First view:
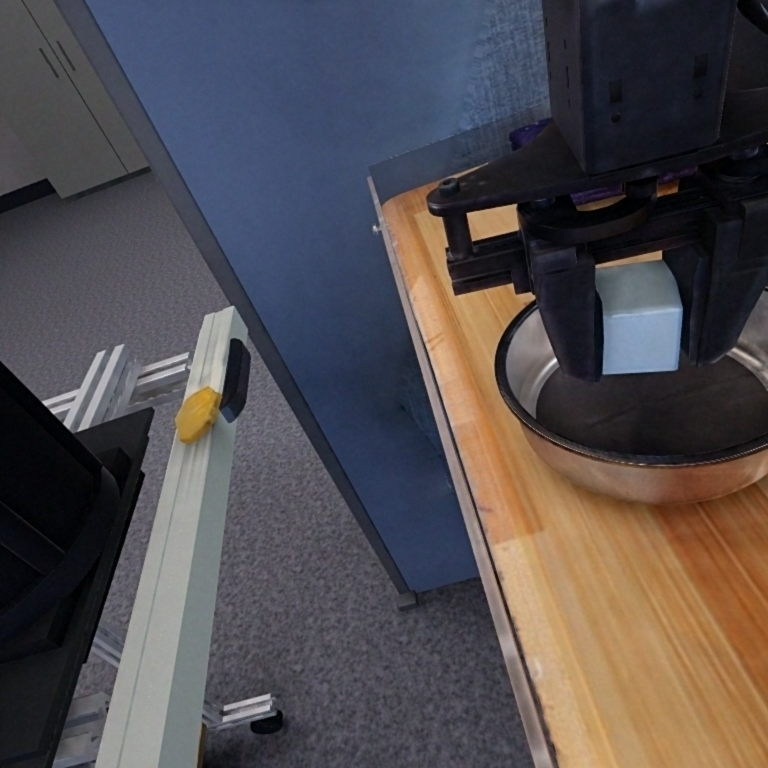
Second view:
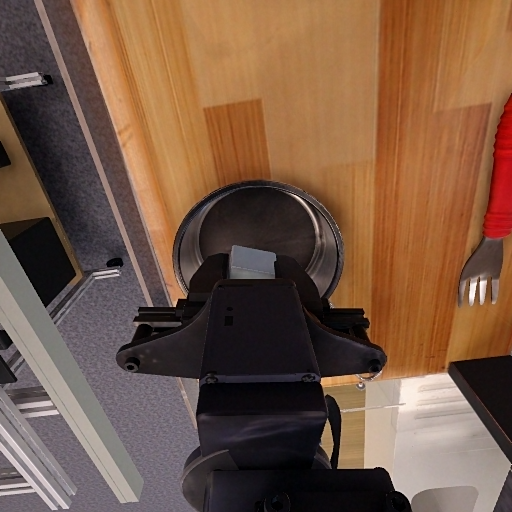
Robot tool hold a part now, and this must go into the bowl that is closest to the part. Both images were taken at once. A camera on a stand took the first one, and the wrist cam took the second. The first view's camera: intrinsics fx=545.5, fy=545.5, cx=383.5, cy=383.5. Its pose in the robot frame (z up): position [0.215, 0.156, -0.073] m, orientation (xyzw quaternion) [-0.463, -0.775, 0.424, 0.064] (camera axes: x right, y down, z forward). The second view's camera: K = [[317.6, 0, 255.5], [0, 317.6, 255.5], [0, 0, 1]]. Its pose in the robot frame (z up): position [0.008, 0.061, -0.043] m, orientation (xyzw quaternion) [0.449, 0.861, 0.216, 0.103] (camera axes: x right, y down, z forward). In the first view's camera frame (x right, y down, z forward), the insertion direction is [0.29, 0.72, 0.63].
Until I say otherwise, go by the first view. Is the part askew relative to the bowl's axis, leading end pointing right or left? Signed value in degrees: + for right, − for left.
-1
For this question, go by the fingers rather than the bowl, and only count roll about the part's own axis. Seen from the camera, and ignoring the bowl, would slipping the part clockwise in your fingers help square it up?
No
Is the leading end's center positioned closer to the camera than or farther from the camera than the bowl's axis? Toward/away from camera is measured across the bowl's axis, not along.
closer
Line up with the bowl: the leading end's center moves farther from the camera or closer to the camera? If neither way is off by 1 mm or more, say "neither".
farther
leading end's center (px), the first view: [630, 347]
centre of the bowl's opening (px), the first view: [645, 345]
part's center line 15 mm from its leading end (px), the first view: [630, 309]
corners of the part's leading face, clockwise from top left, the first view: [588, 325], [666, 318], [678, 371], [591, 376]
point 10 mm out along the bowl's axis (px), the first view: [646, 320]
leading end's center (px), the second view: [249, 267]
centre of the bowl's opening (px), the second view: [258, 265]
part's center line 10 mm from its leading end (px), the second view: [249, 277]
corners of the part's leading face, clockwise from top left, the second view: [232, 244], [275, 252], [265, 289], [224, 282]
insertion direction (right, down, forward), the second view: [-0.02, -0.46, 0.89]
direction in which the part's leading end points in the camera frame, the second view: [-0.03, -0.48, 0.88]
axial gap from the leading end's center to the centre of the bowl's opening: 1.2 mm
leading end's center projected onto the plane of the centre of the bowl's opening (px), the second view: [249, 266]
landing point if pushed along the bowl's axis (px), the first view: [630, 349]
